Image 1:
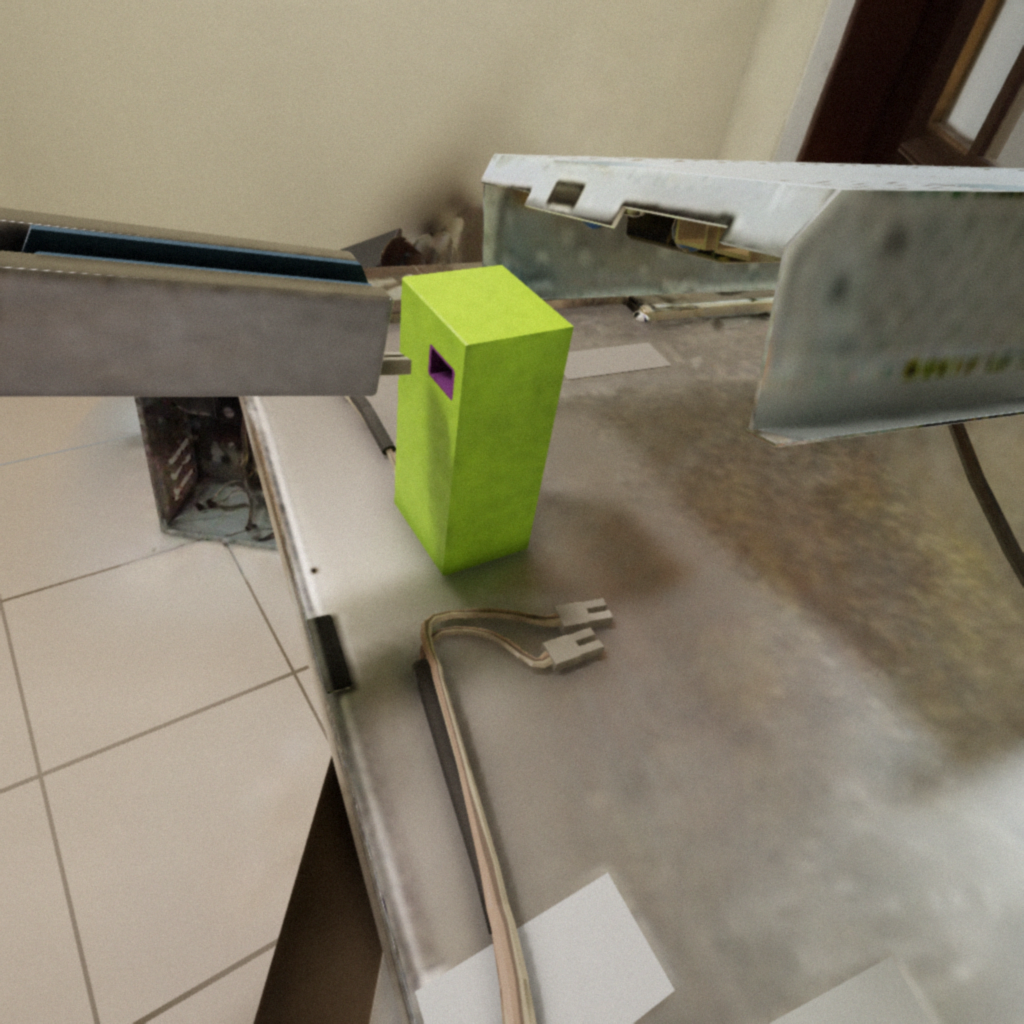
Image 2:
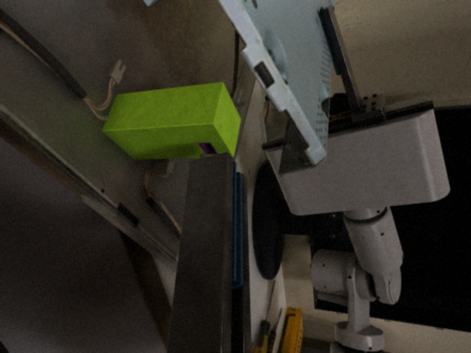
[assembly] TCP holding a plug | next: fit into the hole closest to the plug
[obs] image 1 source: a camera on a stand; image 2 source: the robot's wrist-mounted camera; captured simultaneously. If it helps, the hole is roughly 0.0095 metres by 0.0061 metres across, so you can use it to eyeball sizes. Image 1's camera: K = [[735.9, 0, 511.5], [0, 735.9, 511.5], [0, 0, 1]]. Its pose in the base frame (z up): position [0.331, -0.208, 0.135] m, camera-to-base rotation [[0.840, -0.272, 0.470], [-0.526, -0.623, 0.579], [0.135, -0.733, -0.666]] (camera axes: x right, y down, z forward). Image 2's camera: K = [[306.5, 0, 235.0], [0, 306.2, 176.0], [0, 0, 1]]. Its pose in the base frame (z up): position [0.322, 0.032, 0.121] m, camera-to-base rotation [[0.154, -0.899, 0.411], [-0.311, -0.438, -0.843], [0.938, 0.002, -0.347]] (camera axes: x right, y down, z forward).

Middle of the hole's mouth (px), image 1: [441, 372]
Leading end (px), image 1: [405, 363]
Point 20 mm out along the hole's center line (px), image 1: [349, 389]
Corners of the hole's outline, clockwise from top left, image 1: [431, 347], [452, 371], [450, 396], [430, 373]
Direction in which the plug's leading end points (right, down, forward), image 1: [0.87, -0.12, 0.47]
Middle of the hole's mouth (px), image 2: [208, 148]
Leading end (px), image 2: [206, 156]
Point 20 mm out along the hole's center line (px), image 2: [200, 182]
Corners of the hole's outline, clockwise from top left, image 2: [199, 144], [210, 143], [216, 153], [206, 153]
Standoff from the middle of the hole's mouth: 6.6 mm
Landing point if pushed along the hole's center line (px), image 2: [208, 145]
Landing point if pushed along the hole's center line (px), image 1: [434, 358]
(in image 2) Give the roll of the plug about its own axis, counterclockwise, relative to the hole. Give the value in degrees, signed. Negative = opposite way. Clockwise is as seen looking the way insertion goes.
+16
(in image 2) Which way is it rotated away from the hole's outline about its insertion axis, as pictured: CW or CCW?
CCW
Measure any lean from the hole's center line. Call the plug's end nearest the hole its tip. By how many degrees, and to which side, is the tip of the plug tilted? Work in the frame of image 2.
3° to the left
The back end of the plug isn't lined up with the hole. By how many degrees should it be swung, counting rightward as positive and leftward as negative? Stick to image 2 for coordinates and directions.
-3°
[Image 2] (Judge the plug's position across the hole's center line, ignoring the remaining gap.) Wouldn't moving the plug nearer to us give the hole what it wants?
No
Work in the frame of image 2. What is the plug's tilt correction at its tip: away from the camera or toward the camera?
The tip needs 7° toward the camera.
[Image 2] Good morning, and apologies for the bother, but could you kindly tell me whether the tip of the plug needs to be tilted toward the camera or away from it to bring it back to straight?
Toward
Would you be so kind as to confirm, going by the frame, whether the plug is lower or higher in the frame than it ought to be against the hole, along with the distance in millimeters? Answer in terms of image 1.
Higher, 3.1 mm
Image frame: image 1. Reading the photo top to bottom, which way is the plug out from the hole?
Toward the top
